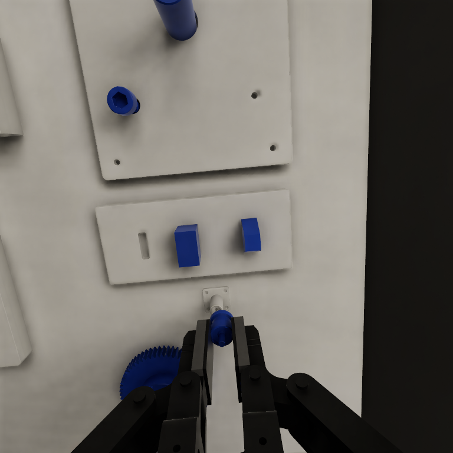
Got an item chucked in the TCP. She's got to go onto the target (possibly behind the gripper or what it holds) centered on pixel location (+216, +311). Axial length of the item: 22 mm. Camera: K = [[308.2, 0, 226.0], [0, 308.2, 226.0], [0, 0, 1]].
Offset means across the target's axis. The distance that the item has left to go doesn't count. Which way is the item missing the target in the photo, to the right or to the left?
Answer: It's missing it to the right.
